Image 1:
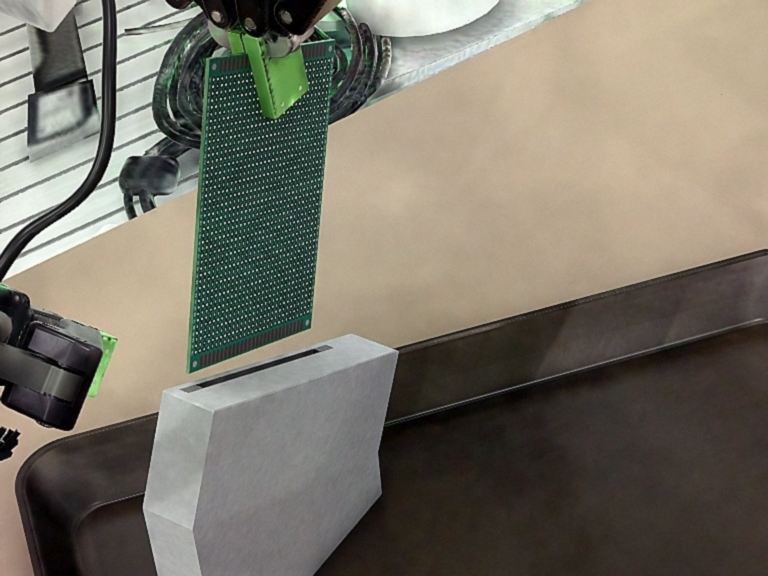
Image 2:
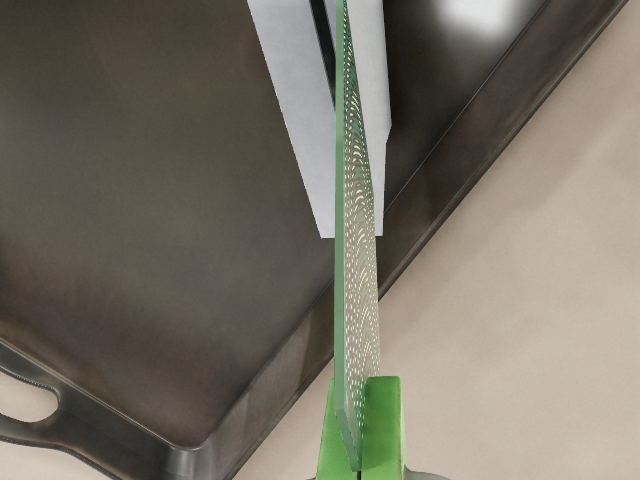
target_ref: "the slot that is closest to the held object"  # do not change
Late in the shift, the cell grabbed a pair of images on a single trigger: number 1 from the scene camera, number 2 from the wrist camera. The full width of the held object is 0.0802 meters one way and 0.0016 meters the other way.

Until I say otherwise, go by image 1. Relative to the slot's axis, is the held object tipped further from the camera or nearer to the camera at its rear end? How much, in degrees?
Nearer, 1.2 degrees

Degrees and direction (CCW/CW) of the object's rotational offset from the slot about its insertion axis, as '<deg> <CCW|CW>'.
1.6 CW

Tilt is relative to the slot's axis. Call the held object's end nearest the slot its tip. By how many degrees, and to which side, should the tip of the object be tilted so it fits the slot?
5.8° to the left

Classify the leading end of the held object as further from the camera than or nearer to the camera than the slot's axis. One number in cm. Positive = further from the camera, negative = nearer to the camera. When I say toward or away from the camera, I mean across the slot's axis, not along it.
0.42

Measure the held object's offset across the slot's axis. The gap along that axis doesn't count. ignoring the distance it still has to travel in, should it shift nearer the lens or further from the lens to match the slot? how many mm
nearer the lens, 4.2 mm
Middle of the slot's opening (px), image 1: (261, 367)
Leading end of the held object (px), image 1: (251, 349)
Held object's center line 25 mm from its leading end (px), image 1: (255, 289)
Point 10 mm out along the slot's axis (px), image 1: (265, 343)
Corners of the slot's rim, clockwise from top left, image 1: (196, 384), (314, 348), (320, 351), (203, 387)
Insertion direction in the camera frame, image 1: [-0.19, 0.94, 0.27]
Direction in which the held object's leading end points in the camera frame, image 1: [-0.09, 0.95, 0.29]
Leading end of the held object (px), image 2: (357, 97)
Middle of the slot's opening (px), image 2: (335, 85)
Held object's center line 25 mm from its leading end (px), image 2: (358, 156)
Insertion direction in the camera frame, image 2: [0.08, -0.81, 0.58]
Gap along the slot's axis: 0.50 cm
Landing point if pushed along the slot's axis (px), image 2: (358, 85)
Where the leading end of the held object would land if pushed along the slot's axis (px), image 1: (249, 361)

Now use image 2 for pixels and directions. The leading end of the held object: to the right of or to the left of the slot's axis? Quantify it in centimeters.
Right, 0.67 cm

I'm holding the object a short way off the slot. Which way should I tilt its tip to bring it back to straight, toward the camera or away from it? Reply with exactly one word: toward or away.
toward
